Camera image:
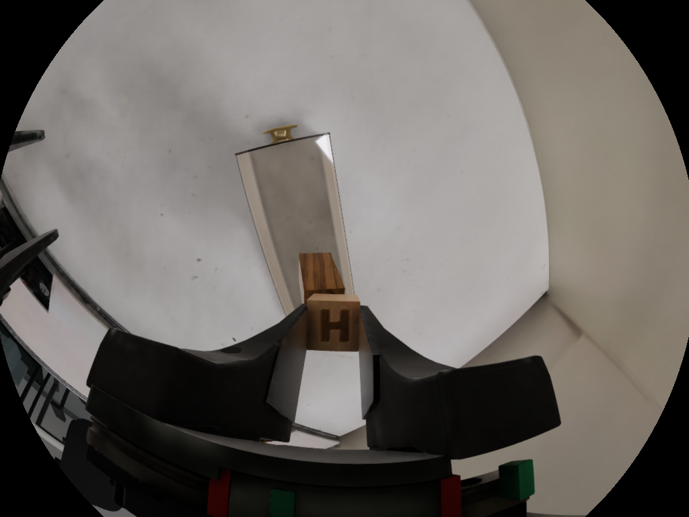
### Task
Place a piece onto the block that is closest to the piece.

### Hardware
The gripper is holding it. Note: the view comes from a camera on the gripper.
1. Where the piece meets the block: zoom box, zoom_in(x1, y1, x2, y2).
zoom_in(290, 250, 420, 380)
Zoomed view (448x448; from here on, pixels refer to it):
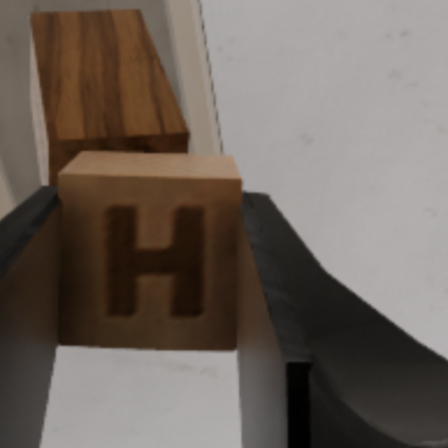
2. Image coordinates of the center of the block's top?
[118, 193]
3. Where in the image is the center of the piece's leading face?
[155, 227]
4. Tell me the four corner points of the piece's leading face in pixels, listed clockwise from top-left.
[81, 150], [233, 154], [228, 301], [79, 296]
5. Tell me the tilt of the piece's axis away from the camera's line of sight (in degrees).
12
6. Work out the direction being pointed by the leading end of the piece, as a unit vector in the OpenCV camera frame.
[0.00, 0.02, 1.00]
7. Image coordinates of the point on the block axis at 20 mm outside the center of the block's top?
[134, 257]
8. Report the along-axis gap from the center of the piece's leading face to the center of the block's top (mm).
15.0
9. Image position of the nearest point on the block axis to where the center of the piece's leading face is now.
[130, 240]
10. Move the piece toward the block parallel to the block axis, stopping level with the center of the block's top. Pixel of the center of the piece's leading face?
[141, 181]
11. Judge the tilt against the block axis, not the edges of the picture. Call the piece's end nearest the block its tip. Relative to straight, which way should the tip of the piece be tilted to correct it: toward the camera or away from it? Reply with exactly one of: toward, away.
toward
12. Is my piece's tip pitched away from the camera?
Yes.
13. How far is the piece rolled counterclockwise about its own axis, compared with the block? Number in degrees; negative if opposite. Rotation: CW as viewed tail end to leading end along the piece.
0
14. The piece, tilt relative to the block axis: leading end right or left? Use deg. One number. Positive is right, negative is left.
7
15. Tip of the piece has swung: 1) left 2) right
2
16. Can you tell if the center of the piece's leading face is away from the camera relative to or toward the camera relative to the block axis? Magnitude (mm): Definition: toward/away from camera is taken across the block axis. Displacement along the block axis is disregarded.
1.5 mm toward
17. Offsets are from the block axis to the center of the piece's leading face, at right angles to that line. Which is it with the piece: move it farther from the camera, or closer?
Move it farther from the camera, 1.5 mm.
